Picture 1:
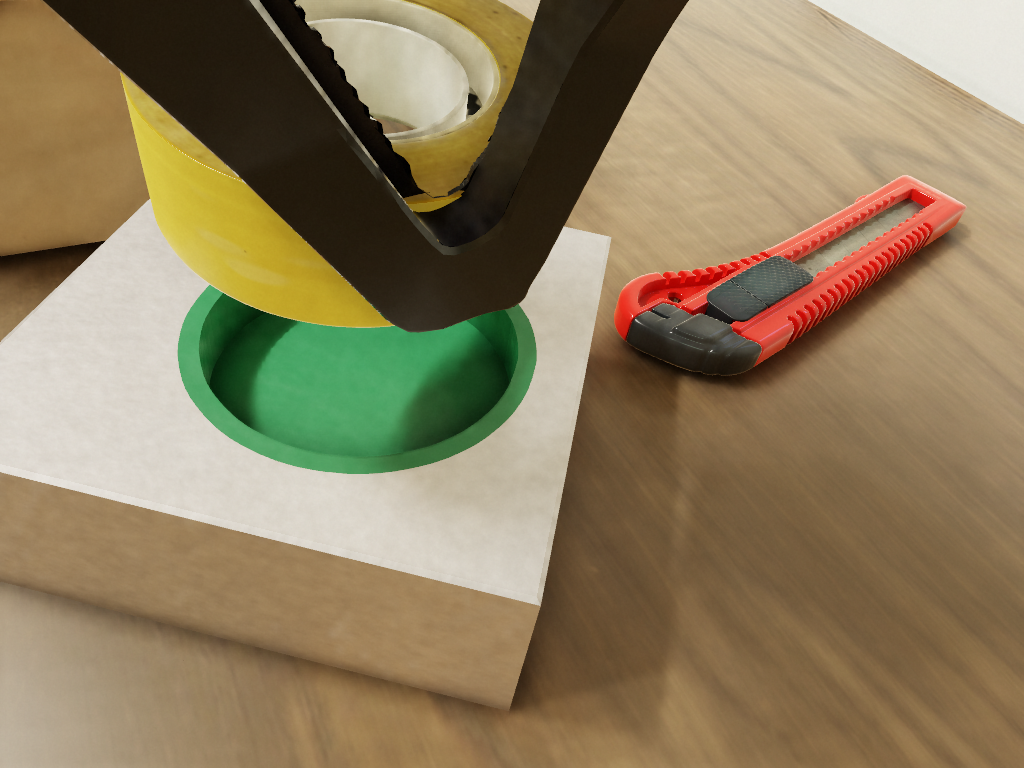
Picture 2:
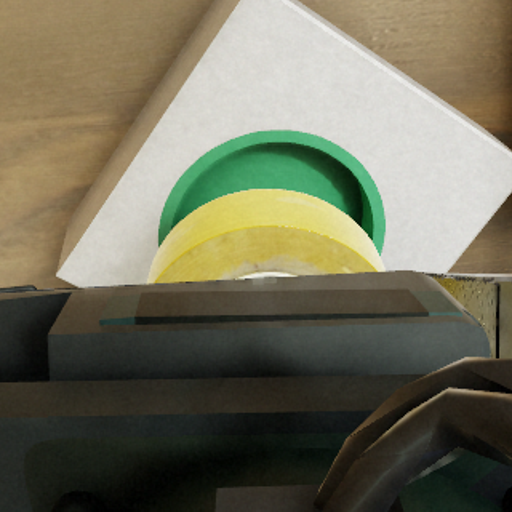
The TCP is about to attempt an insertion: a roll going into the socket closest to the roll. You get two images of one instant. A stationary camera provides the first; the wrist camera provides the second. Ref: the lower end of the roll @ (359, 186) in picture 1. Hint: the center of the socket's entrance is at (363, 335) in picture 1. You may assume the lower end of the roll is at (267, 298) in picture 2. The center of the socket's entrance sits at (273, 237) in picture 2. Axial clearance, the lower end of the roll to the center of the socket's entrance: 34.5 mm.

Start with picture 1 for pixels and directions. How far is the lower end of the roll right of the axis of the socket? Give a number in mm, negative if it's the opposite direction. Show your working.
Leading end at (359, 186), socket at (363, 335)
Gap along the axis ≈ 34.5 mm
Pushed straight in, it lands at (360, 363)
Its miss has a component of 3.3 px left
Scale that way ≈ 5.81 px/mm
Offset = 3.3 / 5.81 = 0.6 mm
=> -0.6
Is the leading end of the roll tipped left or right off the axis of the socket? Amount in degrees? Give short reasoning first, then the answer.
Leading end at (359, 186)
10 mm back along its center line: (359, 124)
If it were straight, that would be at (358, 119)
The difference has a component of 1.2 px right
At about 7.72 px/mm, that's 1.2 / 7.72 = 0.2 mm
Its back end leans asin(0.2 / 10) = 1° that way, so its leading end points left
=> left, 1°
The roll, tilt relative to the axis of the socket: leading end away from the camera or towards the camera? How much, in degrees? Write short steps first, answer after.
If it were straight, the roll would be seen about 59° from end-on
It's seen about 52° from end-on
Its back end leans 59 - 52 = 7° towards the camera, so its leading end points away from the camera
=> away, 7°
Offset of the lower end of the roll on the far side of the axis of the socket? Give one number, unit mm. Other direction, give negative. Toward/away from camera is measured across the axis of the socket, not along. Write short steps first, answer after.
Picture 1: leading end at (359, 186), socket at (363, 335)
Picture 2: leading end at (267, 298), socket at (273, 237)
Let g be the gap along the axis, d the offset away from picture 1's camera, and s the offset to the right in picture 1
s ≈ -0.6 mm
In picture 1 it looks 21.1 mm out along the axis: 0.75 g + 0.66 d = 21.1
In picture 2 it looks -5.7 mm across the axis (right is positive): 0.85 d - 0.53 s = -5.7
Solving: g = 34.4 mm, d = -7.1 mm
=> -7.1
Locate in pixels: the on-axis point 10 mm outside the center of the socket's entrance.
(363, 291)
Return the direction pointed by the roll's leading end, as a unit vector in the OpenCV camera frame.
[-0.16, 0.62, 0.77]
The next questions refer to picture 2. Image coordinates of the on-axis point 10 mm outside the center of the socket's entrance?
(279, 254)
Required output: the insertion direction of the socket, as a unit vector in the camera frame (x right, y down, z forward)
[-0.13, -0.32, 0.94]
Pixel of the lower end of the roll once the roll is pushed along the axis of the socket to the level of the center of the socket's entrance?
(249, 230)
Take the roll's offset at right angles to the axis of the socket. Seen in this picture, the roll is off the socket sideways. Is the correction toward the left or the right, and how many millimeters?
Toward the right, 5.8 mm
